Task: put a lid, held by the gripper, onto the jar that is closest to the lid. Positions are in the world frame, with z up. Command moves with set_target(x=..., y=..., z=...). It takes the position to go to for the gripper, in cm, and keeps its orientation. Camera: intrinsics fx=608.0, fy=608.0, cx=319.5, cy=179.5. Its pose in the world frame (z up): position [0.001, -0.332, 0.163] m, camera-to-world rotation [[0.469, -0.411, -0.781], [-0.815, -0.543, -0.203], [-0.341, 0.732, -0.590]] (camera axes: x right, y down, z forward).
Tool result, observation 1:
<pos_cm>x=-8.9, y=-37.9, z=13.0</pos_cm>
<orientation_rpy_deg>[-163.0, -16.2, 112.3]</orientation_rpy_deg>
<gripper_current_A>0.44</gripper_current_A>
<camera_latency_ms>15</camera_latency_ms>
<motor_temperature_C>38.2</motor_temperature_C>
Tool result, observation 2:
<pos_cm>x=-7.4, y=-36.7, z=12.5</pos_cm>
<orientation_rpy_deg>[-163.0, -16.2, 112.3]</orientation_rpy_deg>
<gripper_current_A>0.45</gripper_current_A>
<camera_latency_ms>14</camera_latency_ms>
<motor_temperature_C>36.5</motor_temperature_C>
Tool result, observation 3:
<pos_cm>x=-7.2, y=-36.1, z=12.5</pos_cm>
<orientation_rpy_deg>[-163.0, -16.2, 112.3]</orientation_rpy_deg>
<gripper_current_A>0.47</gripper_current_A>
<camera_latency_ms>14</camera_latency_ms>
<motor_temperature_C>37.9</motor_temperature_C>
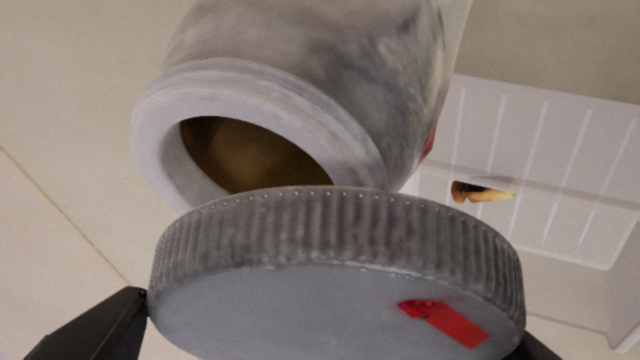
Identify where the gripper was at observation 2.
x=-7.4, y=-36.7, z=12.5
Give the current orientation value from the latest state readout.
[-163.0, -16.2, 112.3]
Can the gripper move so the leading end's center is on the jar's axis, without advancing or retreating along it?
set_target(x=-8.5, y=-34.5, z=12.5)
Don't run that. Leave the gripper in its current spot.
set_target(x=-7.2, y=-36.1, z=12.5)
